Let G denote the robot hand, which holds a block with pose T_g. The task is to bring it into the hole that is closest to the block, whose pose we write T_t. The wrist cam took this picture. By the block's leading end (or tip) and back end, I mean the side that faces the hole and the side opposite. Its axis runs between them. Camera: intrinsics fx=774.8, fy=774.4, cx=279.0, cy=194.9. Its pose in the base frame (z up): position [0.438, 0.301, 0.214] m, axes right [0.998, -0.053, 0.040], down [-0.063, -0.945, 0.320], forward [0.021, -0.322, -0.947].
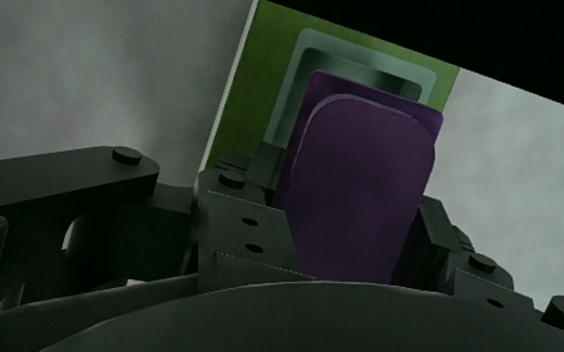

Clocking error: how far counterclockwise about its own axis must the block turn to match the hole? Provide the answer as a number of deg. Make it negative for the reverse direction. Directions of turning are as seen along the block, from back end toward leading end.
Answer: 0

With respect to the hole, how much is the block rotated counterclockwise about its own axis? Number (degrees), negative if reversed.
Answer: 0

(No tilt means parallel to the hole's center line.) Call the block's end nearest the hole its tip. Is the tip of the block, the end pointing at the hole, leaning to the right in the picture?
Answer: Yes

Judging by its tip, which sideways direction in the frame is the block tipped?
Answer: Right

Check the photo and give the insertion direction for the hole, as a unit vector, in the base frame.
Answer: [0.00, 0.00, -1.00]

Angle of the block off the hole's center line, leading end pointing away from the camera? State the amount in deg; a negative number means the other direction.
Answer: 9

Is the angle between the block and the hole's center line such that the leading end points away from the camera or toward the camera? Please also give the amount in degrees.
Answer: Away, 9°

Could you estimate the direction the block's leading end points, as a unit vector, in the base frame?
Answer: [0.08, -0.14, -0.99]

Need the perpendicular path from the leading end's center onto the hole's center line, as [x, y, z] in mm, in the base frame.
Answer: [0.5, -0.4, 0.0]

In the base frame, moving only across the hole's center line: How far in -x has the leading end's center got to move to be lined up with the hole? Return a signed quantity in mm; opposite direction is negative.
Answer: -1

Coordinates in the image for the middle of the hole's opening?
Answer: (323, 176)

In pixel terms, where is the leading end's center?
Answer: (331, 207)

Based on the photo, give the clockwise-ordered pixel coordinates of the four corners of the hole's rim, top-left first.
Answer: (305, 44), (424, 85), (340, 294), (229, 262)

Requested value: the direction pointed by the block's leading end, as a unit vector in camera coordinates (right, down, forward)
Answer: [0.04, -0.18, 0.98]

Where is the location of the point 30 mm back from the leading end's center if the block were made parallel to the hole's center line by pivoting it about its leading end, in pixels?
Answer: (346, 254)

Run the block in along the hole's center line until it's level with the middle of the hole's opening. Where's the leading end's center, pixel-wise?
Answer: (322, 175)
